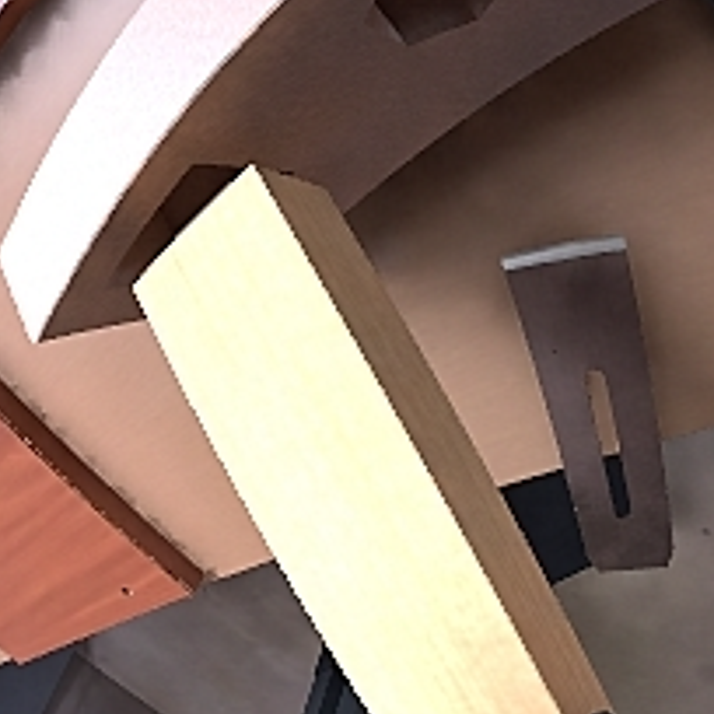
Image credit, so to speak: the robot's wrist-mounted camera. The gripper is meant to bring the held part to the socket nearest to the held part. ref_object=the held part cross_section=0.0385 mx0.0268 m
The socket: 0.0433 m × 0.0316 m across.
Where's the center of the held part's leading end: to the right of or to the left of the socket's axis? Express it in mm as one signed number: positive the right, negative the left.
6
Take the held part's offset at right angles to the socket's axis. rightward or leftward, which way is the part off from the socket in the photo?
rightward
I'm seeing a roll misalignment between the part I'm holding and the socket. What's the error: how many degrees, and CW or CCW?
9° CW
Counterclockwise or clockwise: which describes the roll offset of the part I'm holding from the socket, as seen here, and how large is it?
Clockwise, 9°.
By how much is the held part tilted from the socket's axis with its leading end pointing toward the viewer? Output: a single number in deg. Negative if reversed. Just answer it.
-1
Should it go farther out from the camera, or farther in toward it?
Farther out from the camera, 12 mm.
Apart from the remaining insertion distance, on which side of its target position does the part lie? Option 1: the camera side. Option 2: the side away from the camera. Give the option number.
1
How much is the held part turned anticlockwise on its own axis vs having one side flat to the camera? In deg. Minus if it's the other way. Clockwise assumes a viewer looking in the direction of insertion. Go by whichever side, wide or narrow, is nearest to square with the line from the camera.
30
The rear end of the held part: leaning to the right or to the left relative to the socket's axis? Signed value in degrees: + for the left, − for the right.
0
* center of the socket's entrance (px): [193, 228]
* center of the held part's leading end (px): [227, 232]
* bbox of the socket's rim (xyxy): [100, 163, 294, 291]
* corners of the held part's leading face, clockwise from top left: [251, 162], [325, 187], [211, 287], [131, 286]
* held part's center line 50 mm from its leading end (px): [333, 423]
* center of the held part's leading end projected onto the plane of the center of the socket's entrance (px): [206, 194]
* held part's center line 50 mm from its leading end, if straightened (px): [333, 424]
